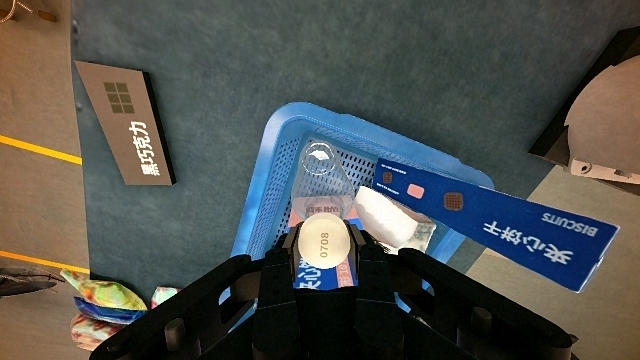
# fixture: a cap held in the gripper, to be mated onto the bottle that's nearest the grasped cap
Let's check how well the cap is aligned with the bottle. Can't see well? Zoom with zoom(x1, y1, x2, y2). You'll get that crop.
zoom(280, 170, 380, 270)
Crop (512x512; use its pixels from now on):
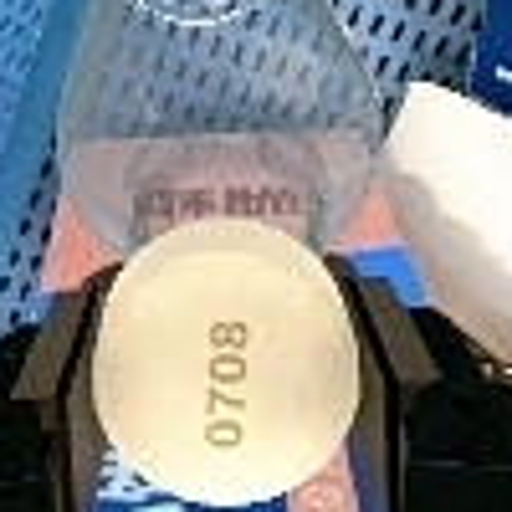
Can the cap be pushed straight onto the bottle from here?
No. Tilt the cap's rear end 13 degrees away from the camera, pivoting on its leading end. Move the cap 2 mm right and 10 mm toward the camera. Then guide it straight on.
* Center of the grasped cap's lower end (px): [224, 331]
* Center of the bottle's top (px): [230, 248]
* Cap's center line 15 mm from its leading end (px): [226, 380]
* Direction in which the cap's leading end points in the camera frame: [0.00, -0.16, 0.99]
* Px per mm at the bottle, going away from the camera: 5.7
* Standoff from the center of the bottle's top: 7 mm
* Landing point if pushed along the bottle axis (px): [222, 303]
